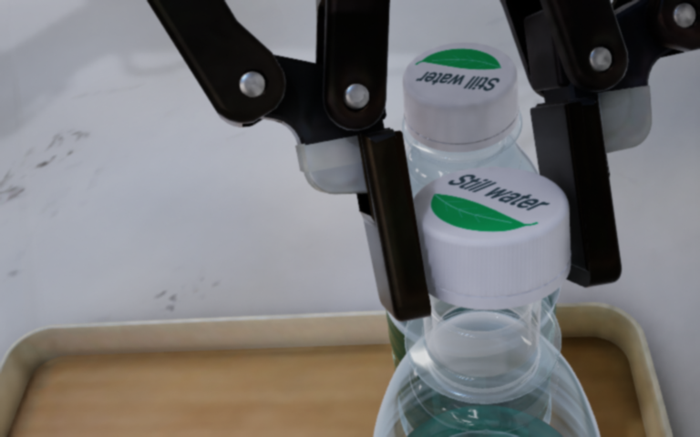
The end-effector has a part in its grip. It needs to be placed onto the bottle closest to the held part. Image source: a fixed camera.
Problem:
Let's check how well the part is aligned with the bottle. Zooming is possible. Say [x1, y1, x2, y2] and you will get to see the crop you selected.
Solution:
[370, 160, 610, 400]
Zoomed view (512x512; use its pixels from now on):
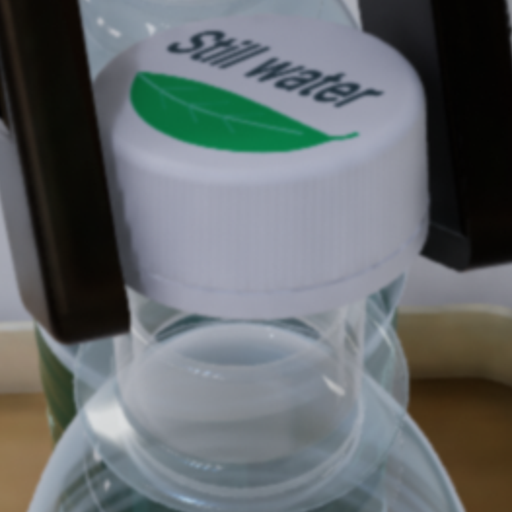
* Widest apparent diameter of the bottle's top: 261 px
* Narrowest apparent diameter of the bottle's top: 196 px
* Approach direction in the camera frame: [0.13, 0.71, 0.69]

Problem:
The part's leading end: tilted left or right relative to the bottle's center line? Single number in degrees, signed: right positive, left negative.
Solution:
+1

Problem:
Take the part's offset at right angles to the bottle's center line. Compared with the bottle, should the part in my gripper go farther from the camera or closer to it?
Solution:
It should go closer to the camera.

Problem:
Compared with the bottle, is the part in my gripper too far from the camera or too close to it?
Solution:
It's too far from the camera.
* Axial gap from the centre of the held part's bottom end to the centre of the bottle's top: 4.5 mm
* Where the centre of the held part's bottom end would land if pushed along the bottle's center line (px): [257, 252]
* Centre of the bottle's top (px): [235, 276]
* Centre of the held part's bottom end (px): [256, 222]

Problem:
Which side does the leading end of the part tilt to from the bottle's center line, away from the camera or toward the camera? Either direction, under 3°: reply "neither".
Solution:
Toward

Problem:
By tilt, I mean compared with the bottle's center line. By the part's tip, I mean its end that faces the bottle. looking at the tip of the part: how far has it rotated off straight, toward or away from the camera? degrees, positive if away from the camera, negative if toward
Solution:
-14°
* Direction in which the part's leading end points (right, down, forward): [0.11, 0.86, 0.50]
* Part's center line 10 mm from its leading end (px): [253, 135]
